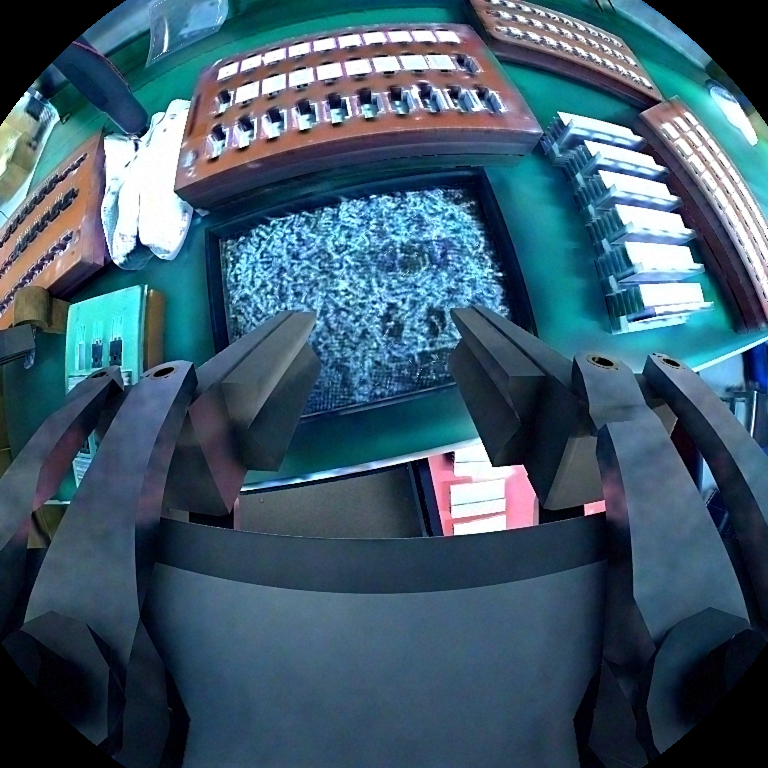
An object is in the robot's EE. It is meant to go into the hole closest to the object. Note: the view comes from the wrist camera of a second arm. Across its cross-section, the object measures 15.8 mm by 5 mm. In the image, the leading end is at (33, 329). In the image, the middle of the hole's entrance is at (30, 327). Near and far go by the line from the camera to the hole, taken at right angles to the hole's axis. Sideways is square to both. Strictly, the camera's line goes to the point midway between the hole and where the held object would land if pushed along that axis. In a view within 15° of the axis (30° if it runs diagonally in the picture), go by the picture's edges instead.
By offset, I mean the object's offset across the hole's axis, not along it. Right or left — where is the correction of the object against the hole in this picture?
Left
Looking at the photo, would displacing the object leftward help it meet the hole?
Yes
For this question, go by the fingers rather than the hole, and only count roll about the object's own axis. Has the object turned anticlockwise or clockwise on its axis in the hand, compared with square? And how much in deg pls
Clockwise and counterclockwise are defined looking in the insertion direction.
Can't tell exactly from this view: somewhere between 13 degrees clockwise and 21 degrees anticlockwise. I'd look again from closer, or from another side.
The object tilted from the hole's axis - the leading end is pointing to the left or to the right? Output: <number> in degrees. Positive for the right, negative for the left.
12
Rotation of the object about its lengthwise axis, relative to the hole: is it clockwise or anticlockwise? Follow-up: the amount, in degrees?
Can't tell exactly from this view: probably between 24 degrees clockwise and 10 degrees anticlockwise. A closer look or another angle would help.
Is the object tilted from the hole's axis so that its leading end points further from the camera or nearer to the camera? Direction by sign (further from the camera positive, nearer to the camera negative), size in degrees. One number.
4
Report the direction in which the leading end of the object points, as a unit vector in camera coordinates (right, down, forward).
[-0.21, -0.96, 0.20]
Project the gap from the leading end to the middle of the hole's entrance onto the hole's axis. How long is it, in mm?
2.7 mm
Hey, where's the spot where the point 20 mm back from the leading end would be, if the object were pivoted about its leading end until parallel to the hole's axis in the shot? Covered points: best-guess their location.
(34, 349)
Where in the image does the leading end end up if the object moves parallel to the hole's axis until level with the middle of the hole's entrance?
(33, 326)
